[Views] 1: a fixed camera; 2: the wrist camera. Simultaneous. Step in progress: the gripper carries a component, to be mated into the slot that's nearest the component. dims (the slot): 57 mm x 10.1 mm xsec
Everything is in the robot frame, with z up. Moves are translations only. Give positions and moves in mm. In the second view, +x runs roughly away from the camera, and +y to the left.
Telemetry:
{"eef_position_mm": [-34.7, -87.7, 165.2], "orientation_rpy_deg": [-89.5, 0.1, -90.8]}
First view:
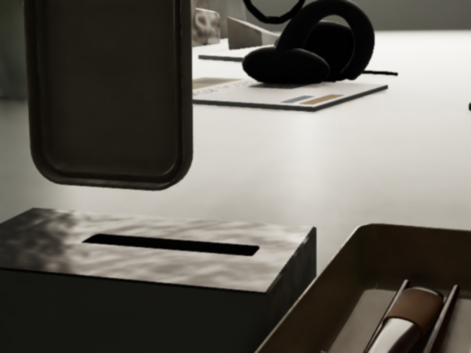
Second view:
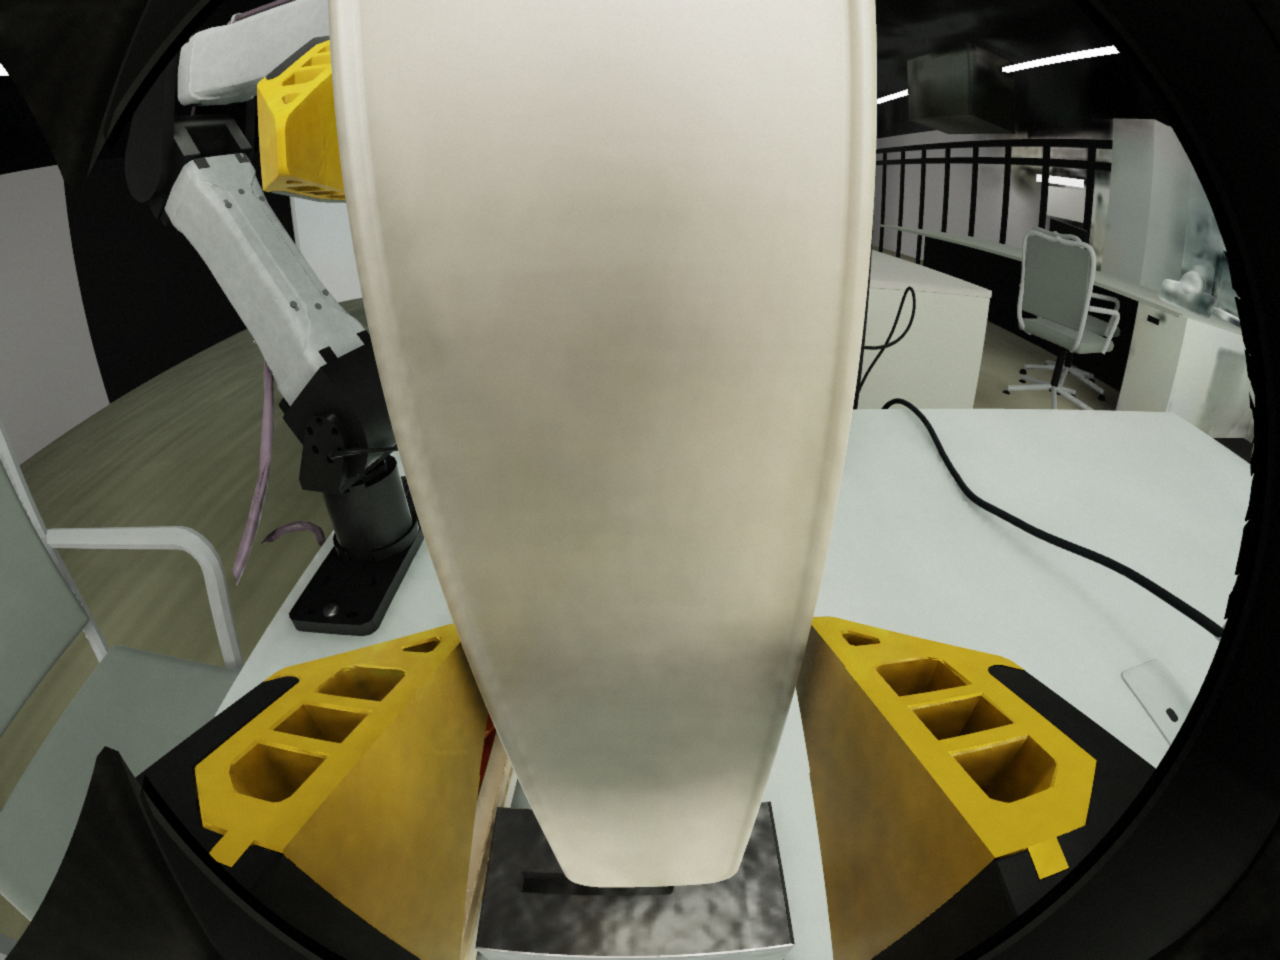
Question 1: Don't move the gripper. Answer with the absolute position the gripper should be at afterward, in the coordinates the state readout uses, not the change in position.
[-34.7, -87.7, 165.2]
